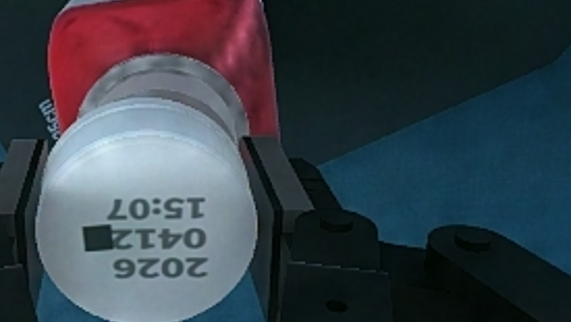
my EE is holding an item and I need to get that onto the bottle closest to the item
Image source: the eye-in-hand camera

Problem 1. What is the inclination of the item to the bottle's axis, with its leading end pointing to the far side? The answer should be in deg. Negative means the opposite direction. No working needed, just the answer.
-3

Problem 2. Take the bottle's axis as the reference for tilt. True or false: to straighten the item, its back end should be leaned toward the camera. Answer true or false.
true

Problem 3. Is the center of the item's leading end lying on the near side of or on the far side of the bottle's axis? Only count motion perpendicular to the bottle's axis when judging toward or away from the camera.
far side

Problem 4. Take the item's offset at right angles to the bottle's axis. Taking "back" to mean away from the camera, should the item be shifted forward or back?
forward
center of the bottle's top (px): (158, 166)
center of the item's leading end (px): (144, 193)
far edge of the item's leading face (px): (130, 280)
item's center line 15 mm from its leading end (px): (146, 231)
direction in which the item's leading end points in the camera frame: [0.00, -0.38, 0.92]
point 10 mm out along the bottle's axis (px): (156, 185)
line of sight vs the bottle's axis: 22°
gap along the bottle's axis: 12.2 mm
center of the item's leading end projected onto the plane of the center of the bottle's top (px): (148, 170)
